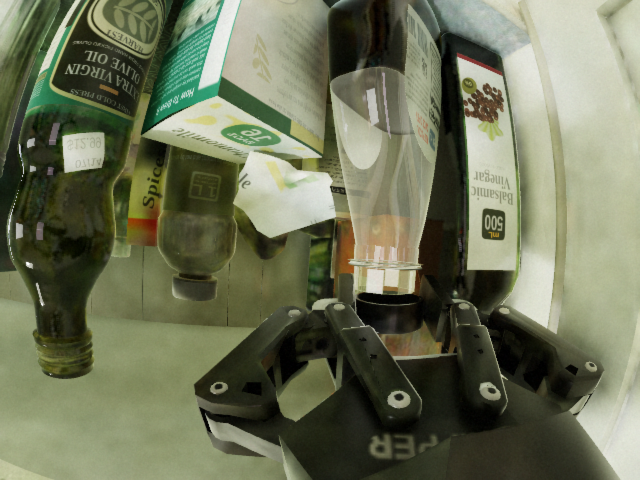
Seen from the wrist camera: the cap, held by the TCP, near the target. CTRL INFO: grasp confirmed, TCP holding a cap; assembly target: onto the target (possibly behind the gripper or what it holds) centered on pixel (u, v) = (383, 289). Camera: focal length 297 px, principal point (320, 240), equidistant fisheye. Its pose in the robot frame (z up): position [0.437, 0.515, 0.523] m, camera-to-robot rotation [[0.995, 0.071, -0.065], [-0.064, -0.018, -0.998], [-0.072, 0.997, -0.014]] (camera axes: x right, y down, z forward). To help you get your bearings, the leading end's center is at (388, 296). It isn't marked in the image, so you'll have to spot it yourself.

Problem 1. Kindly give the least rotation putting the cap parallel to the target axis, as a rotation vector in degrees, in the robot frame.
[-3, -4, 0]

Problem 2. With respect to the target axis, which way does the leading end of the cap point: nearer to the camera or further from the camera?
nearer

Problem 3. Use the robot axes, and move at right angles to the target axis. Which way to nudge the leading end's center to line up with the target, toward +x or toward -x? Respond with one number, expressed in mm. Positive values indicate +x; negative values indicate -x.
-3.3

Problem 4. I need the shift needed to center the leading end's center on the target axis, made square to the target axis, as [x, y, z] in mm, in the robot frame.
[-3.3, -0.5, 0.0]

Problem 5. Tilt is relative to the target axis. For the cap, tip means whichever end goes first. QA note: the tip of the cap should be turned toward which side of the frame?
Right

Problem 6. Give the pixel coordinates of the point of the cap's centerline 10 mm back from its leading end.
(388, 314)

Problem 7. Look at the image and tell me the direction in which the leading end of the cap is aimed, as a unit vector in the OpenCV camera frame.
[0.01, -1.00, -0.03]

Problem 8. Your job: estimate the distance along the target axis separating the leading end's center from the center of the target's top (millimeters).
3.5

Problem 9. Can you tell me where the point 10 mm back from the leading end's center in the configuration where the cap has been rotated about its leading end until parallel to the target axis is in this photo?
(387, 314)

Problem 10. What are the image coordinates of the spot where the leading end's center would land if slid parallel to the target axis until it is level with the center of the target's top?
(389, 290)
